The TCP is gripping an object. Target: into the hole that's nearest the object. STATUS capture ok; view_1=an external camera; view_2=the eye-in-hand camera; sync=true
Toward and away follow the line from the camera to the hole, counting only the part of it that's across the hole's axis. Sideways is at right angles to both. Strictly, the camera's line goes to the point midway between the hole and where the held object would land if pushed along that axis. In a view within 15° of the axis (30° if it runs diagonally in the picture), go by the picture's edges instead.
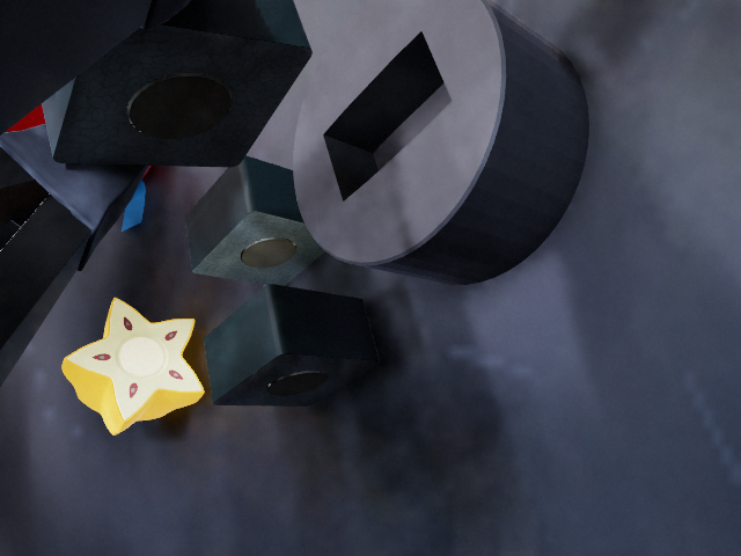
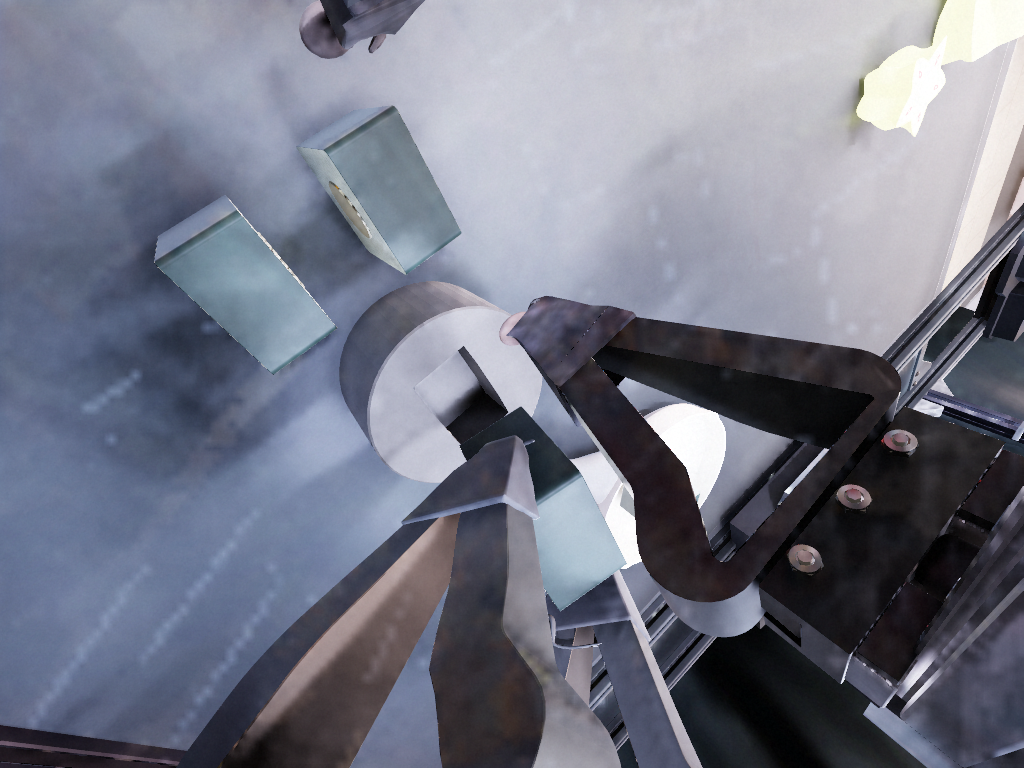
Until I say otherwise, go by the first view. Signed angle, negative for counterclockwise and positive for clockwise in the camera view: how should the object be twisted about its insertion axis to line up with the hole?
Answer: -5°
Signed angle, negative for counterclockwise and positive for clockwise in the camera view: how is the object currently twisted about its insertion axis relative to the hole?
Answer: 5°
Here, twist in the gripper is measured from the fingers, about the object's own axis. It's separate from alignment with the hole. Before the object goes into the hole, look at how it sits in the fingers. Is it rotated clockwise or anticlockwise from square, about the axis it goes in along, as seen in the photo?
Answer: It's rotated clockwise from square.
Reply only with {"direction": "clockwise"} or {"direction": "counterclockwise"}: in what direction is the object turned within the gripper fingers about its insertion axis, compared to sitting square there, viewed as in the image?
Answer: {"direction": "clockwise"}
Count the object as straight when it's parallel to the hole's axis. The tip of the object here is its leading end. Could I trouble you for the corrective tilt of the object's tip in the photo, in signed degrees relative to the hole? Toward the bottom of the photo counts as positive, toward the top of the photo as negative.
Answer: +14°
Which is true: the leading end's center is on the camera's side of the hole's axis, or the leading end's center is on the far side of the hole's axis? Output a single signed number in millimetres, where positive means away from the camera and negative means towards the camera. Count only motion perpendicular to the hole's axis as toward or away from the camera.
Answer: -4.3
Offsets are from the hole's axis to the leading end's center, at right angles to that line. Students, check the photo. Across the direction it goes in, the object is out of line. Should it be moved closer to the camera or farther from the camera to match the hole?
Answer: Farther
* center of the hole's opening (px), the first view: (380, 119)
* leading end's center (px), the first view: (258, 71)
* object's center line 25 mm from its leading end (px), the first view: (130, 55)
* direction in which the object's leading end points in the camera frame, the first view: [0.79, -0.08, 0.61]
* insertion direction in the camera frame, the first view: [0.72, 0.14, 0.68]
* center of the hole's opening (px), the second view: (465, 401)
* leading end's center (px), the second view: (515, 466)
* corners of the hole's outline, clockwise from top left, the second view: (411, 389), (464, 344), (509, 411), (465, 451)
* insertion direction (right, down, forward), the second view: [-0.55, -0.41, 0.73]
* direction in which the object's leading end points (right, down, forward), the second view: [-0.35, -0.36, 0.86]
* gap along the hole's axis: 37.2 mm
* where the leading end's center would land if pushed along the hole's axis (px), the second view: (459, 411)
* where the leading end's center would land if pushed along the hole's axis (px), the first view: (390, 127)
